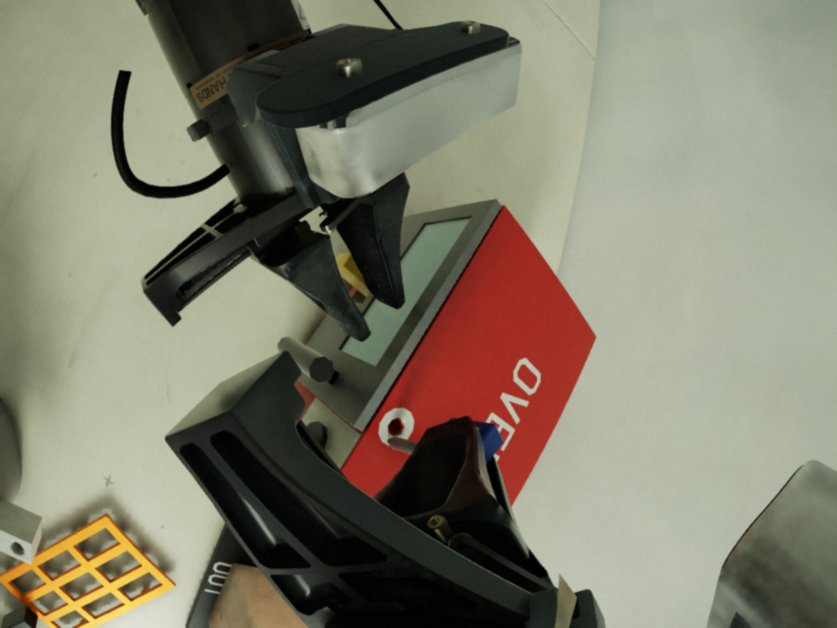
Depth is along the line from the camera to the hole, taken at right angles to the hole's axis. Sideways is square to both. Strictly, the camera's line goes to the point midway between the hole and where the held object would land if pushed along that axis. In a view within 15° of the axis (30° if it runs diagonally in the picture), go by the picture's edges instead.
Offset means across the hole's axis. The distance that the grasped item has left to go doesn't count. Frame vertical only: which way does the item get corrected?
Toward the top
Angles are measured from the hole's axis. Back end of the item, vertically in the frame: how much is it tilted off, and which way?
11°, up
